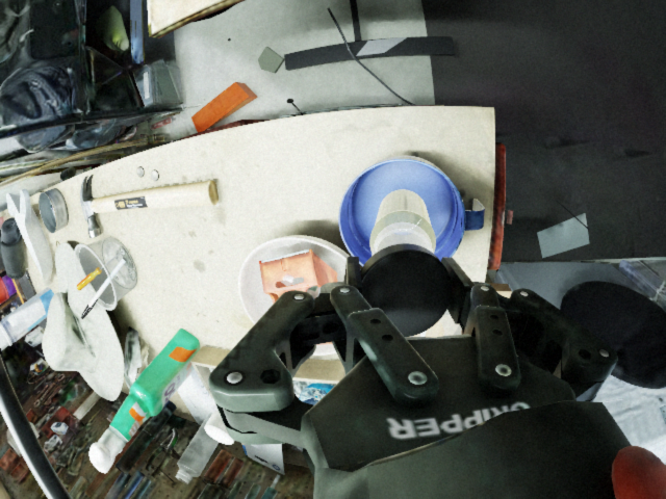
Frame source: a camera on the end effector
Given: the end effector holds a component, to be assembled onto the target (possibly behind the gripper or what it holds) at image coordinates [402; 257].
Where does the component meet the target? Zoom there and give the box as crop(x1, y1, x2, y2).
crop(320, 160, 490, 330)
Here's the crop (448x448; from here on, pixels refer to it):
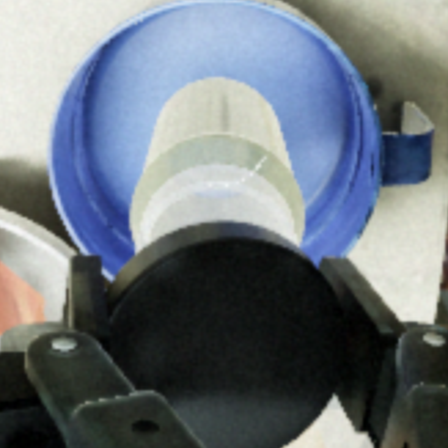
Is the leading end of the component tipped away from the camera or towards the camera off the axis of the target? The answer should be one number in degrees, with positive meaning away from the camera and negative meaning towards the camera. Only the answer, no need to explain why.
+6
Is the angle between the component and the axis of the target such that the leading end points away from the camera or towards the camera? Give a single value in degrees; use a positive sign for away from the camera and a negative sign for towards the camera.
+6
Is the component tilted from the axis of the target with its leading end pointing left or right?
Left
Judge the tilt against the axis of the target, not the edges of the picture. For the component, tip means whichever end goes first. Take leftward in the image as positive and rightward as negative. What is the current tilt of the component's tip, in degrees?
11°
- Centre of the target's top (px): (217, 257)
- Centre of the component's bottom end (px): (215, 338)
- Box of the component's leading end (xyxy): [93, 219, 331, 441]
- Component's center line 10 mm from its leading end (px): (224, 360)
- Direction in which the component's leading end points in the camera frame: [0.04, -0.31, 0.95]
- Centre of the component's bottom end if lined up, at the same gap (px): (215, 336)
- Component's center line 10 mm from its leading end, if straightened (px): (214, 364)
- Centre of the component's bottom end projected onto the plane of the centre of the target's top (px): (217, 259)
